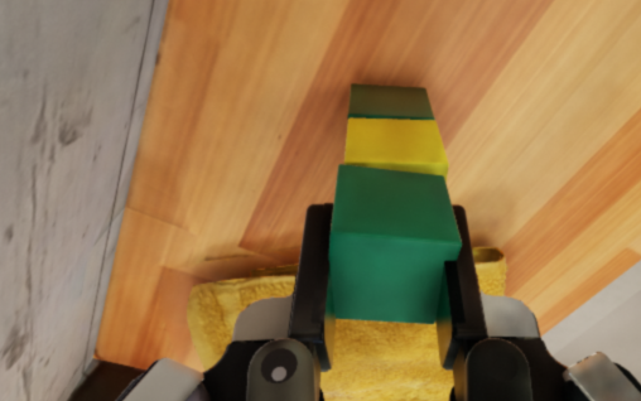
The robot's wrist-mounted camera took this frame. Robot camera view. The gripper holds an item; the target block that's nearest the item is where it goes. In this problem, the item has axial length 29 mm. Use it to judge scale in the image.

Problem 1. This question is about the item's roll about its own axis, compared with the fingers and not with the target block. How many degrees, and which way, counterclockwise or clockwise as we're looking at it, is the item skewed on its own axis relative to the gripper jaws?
7 degrees clockwise

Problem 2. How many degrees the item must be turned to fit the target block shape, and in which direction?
6° counterclockwise

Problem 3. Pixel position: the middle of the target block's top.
[394, 206]

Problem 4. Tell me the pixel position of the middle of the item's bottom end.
[385, 212]

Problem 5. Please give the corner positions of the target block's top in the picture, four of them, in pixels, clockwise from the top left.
[343, 161], [450, 163], [437, 243], [346, 243]

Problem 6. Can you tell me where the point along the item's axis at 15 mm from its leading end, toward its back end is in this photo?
[386, 245]

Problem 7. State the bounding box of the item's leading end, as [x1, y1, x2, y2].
[332, 162, 444, 252]

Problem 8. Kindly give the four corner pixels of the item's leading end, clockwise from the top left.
[338, 162], [444, 174], [423, 252], [332, 245]

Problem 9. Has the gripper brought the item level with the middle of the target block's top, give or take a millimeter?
no

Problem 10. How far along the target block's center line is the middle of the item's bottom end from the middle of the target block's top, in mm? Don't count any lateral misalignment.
2.7 mm
